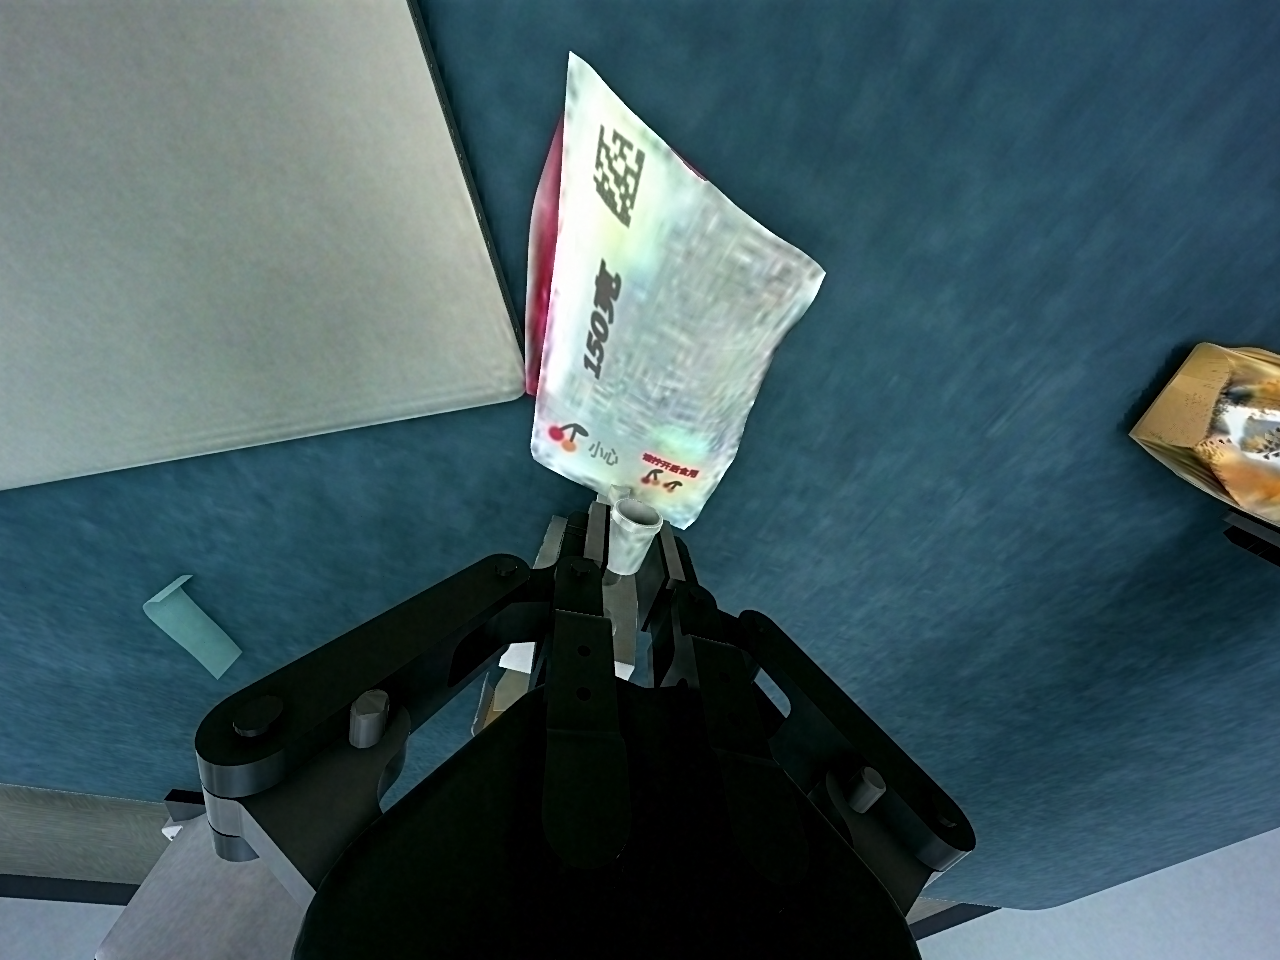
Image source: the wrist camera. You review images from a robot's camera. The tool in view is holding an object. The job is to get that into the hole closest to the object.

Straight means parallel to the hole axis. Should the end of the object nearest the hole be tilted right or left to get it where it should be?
left

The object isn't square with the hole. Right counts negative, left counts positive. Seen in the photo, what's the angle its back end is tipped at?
2°

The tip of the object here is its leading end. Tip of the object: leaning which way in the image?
Right

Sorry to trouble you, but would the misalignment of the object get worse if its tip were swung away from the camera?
No

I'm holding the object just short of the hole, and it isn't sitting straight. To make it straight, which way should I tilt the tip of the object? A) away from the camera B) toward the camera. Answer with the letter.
A
